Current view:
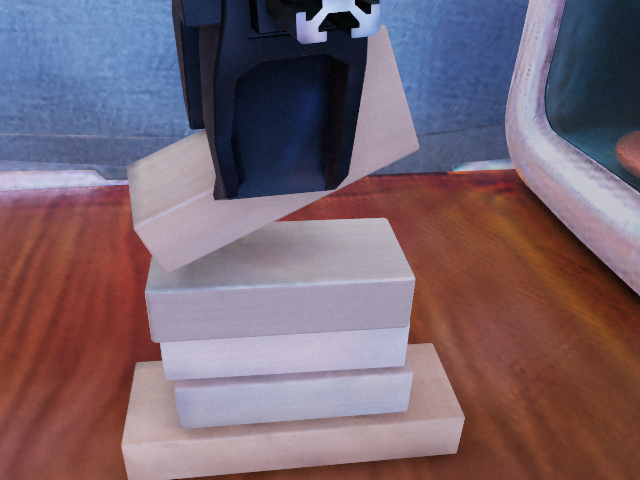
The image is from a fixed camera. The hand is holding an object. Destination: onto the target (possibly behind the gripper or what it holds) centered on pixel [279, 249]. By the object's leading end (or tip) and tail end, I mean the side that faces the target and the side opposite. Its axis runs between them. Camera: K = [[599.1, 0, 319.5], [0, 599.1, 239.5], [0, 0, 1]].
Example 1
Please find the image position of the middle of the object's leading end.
(277, 181)
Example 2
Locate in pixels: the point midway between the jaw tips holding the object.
(265, 155)
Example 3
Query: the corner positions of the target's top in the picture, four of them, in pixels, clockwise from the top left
(155, 223), (388, 214), (418, 279), (142, 293)
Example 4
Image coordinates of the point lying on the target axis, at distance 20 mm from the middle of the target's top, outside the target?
(279, 175)
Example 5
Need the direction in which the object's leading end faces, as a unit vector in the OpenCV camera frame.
[0.33, 0.73, 0.59]
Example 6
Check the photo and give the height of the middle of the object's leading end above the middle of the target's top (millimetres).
18.0 mm
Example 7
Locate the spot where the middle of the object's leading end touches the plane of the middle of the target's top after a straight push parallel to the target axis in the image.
(277, 247)
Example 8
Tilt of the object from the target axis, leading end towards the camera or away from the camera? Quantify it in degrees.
Away, 6 degrees
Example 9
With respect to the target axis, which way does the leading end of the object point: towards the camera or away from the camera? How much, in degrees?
Away, 6 degrees
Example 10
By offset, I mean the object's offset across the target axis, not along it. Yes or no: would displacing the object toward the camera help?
Yes
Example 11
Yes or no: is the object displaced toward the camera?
No
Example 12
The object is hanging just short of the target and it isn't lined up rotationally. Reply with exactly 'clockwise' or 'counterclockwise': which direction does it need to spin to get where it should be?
clockwise
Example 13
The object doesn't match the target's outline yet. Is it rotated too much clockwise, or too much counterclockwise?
It's rotated too much counterclockwise.
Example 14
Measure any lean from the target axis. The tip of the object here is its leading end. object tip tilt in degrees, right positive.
22
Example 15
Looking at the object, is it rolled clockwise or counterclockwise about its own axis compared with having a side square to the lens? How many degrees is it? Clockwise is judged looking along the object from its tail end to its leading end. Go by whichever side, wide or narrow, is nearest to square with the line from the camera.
Counterclockwise, 2 degrees
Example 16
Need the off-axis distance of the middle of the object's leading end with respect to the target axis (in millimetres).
0.9 mm
